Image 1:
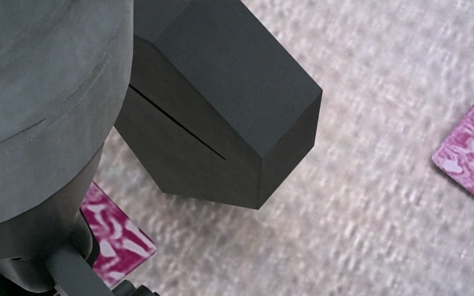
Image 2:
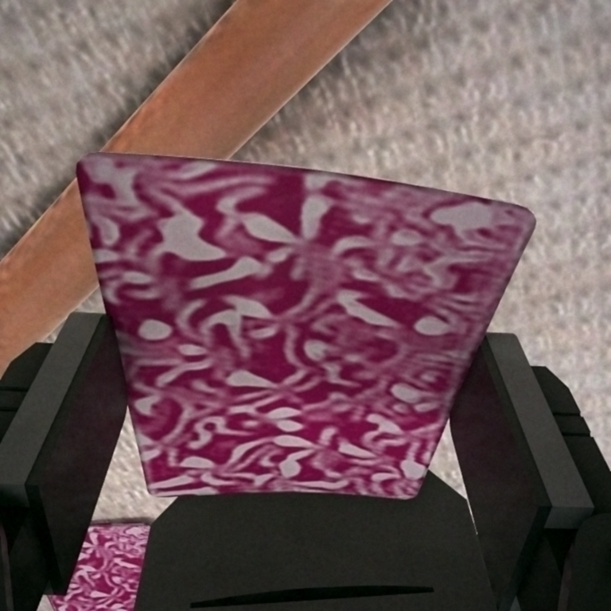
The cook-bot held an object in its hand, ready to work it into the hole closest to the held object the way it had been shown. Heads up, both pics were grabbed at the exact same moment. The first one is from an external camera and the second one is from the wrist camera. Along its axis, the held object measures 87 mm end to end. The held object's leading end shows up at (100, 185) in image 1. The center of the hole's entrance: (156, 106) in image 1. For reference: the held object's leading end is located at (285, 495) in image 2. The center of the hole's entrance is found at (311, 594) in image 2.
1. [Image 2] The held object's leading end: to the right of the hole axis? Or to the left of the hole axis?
Left

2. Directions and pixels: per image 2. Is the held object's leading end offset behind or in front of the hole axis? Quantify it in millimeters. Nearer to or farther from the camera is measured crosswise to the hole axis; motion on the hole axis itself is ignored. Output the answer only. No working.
Behind, 3.5 mm

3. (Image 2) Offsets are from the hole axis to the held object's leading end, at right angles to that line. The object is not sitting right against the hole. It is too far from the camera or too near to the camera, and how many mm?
Too far from the camera, by 3.5 mm.

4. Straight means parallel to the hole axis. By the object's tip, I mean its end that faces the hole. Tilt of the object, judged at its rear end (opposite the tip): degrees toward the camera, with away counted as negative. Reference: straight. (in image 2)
15°

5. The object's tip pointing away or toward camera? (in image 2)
away

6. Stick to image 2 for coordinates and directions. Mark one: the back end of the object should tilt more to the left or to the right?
left
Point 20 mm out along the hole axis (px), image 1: (116, 150)
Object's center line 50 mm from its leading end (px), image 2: (292, 354)
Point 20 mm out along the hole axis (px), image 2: (304, 540)
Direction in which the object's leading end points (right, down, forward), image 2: [-0.05, 0.68, 0.73]
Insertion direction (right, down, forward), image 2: [0.08, 0.84, 0.54]
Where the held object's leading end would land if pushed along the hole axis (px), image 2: (298, 583)
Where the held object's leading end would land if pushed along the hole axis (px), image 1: (163, 115)
